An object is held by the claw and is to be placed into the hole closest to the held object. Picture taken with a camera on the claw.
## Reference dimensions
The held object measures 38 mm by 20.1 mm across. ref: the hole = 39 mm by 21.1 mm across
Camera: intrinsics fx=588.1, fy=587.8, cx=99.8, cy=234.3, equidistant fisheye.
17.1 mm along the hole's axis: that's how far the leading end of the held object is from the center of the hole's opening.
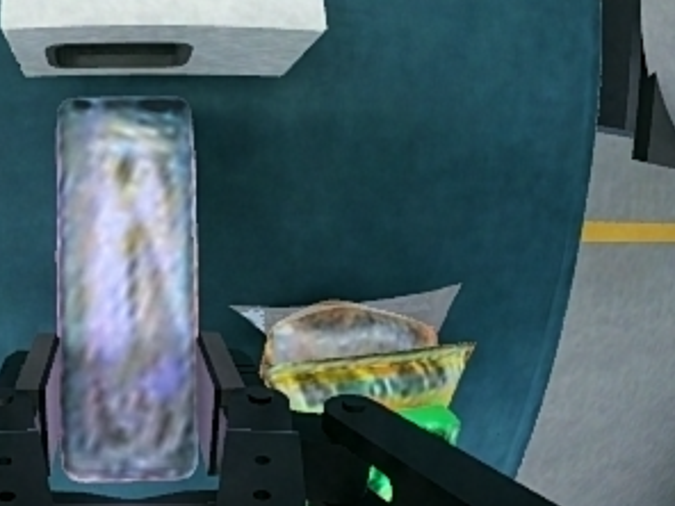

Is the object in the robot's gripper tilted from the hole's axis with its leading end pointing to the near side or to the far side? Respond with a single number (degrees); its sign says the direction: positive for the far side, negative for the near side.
11

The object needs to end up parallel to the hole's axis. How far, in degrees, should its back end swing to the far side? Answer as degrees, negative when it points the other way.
11

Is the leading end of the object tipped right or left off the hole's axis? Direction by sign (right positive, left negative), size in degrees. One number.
0

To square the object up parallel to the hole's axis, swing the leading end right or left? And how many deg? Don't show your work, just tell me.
0°

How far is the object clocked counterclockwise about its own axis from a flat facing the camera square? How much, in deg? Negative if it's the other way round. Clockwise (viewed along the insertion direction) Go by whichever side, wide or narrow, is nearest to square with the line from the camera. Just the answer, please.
0

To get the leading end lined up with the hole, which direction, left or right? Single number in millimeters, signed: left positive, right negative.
1

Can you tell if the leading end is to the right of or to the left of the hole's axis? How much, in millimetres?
right, 1 mm

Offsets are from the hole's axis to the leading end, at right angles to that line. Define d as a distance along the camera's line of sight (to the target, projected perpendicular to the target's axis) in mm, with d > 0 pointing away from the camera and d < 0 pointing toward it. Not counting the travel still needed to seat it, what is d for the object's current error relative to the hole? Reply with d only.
-4

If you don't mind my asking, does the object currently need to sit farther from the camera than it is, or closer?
farther

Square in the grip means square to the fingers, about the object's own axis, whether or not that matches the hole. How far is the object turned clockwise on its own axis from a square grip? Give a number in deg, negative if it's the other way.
-1
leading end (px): (123, 105)
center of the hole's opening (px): (118, 55)
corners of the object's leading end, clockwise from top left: (60, 94), (185, 91), (180, 115), (66, 118)
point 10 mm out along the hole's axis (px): (119, 86)
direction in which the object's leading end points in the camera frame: [-0.01, -0.98, 0.22]
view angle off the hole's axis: 71°
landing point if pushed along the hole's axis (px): (121, 50)
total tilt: 11°
